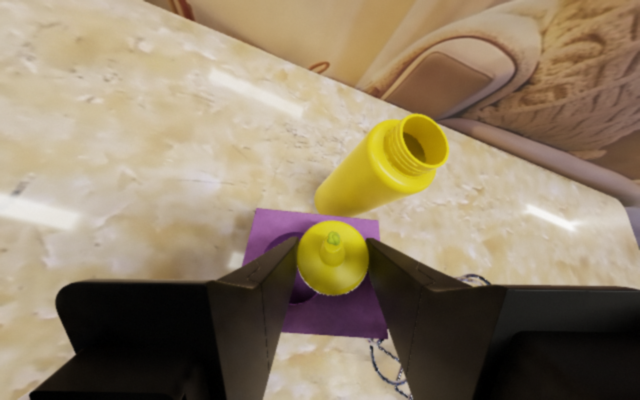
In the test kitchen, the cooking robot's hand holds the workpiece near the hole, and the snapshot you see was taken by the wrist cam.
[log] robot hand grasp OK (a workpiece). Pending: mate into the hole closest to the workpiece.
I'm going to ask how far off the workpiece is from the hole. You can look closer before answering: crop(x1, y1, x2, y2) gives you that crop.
crop(190, 110, 440, 360)
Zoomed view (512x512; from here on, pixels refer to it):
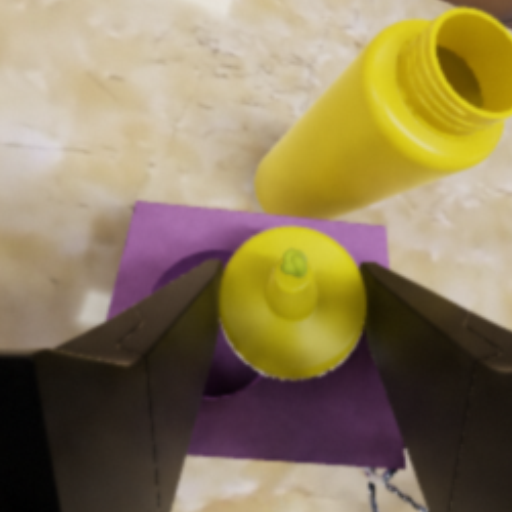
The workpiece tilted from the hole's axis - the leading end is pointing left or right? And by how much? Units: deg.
Right, 8 degrees
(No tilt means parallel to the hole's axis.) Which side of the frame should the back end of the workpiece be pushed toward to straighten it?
Right
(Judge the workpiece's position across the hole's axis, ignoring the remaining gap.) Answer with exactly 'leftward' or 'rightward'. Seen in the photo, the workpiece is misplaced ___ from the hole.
rightward
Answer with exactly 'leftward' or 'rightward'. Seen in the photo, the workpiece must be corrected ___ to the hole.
leftward
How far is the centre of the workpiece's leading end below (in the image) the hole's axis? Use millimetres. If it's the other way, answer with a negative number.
-2.1
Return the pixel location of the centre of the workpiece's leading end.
(291, 305)
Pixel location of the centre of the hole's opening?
(215, 317)
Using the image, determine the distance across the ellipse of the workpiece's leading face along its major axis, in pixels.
140 px
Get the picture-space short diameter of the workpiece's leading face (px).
134 px
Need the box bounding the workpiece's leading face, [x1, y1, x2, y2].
[224, 240, 359, 380]
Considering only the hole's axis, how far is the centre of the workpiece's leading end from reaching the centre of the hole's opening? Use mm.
Can't tell exactly from nearly end-on: roughly 4 to 17 mm. A side view would settle it.
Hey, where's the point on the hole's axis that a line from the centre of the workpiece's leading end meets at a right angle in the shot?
(214, 311)
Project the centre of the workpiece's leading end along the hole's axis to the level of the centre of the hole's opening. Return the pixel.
(285, 311)
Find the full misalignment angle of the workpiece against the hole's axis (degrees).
9 degrees
